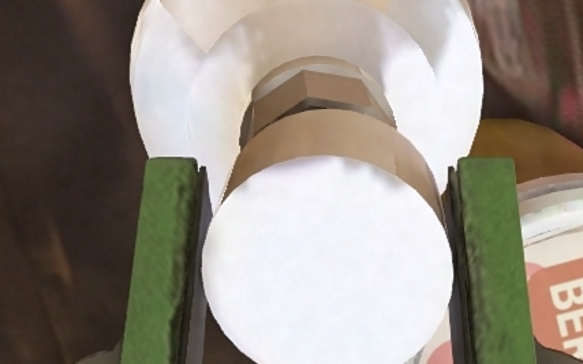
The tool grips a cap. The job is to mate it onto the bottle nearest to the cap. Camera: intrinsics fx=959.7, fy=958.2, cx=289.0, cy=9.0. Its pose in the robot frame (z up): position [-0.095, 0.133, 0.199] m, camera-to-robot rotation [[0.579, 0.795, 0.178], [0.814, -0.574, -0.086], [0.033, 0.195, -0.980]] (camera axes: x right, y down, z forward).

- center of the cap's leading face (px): (330, 213)
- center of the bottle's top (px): (325, 176)
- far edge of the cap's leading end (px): (349, 311)
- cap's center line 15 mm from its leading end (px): (327, 260)
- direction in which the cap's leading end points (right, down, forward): [0.08, -0.22, 0.97]
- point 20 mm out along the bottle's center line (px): (335, 227)
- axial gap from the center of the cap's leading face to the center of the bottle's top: 13.5 mm
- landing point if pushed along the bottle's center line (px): (324, 180)

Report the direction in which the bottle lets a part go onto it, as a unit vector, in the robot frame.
[0.00, 0.00, -1.00]

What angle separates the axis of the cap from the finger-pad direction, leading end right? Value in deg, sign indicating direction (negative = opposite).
1

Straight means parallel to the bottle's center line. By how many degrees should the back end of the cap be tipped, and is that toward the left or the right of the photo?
6°, toward the right.

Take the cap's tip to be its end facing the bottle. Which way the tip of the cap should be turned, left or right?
It should be turned to the left.

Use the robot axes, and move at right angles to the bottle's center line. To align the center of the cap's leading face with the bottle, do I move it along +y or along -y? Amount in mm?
+y, 0.5 mm

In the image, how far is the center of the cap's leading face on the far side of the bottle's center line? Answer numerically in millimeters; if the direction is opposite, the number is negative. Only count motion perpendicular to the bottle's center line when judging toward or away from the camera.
0.6

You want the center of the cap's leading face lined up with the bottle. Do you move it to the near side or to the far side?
near side

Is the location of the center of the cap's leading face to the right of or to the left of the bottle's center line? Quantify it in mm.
left, 0.2 mm
